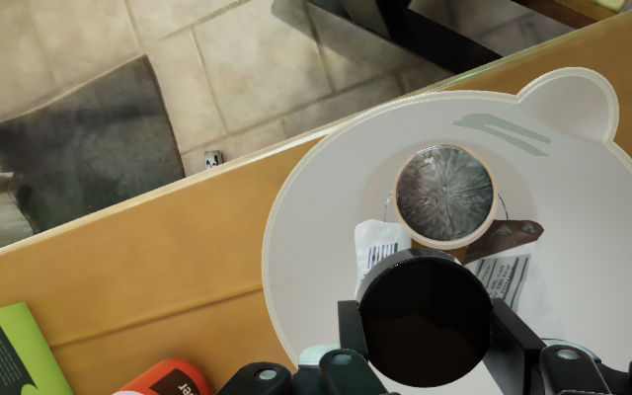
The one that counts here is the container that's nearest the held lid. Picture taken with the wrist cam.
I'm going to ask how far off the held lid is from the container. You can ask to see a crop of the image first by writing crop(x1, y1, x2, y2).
crop(230, 25, 600, 395)
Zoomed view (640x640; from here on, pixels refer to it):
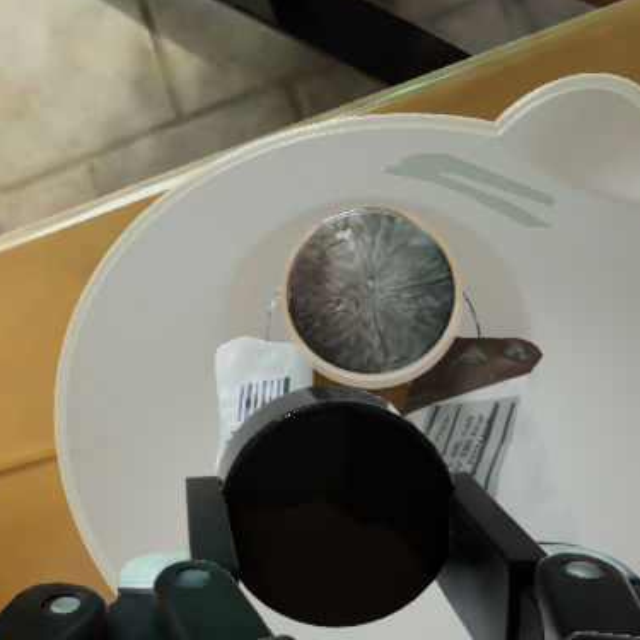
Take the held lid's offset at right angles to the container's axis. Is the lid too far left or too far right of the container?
left
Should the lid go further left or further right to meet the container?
right
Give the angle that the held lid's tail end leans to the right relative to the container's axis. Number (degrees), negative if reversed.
13.5
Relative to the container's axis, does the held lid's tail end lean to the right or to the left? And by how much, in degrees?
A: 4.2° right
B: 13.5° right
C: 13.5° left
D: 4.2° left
B
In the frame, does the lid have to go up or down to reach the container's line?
It has to go up in the frame.
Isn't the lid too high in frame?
No
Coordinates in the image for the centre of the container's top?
[368, 295]
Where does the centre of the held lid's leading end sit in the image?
[325, 492]
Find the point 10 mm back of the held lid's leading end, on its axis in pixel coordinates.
[335, 513]
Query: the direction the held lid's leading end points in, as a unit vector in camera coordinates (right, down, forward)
[0.02, -0.14, 0.99]
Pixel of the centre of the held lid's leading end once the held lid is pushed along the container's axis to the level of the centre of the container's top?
[332, 435]
